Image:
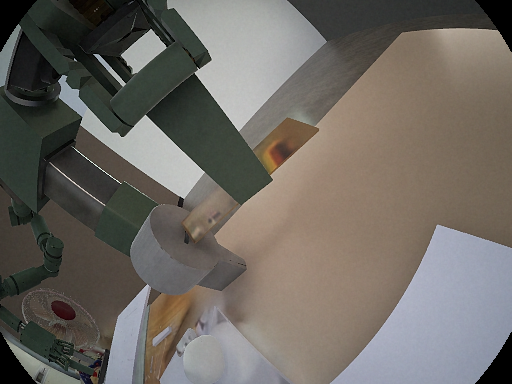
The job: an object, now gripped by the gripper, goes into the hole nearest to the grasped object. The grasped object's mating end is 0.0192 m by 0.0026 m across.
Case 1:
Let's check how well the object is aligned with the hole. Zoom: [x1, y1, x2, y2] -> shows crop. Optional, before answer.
[160, 160, 260, 260]
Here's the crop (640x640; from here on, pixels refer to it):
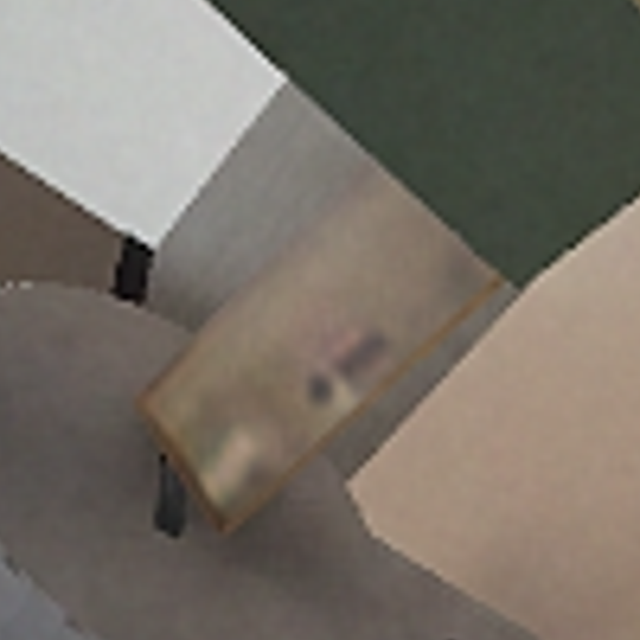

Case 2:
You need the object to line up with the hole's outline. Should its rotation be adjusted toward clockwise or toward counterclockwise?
It should be adjusted toward clockwise.

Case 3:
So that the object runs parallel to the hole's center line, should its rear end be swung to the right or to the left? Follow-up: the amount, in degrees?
Left, 5°

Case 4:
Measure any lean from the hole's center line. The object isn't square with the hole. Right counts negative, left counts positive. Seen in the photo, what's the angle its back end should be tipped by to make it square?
5°

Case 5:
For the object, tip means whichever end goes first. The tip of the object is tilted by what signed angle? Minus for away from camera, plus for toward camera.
+4°

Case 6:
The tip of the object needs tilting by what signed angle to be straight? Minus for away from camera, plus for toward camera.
-4°

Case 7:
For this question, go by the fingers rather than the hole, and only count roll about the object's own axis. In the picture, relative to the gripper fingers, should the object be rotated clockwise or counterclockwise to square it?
It should be rotated clockwise.

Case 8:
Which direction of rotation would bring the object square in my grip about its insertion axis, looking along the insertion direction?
Clockwise

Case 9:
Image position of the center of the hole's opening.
(174, 475)

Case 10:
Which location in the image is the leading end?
(177, 469)

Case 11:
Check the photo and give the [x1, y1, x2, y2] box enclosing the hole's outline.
[154, 414, 192, 542]

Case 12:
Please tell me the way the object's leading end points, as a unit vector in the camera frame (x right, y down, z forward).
[-0.72, 0.68, 0.14]

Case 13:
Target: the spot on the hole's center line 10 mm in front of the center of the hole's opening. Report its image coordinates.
(223, 415)

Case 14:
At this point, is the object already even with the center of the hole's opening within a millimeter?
Yes

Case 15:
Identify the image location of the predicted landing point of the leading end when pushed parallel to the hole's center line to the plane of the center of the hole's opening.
(174, 473)

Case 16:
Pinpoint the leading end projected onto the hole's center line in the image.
(177, 471)
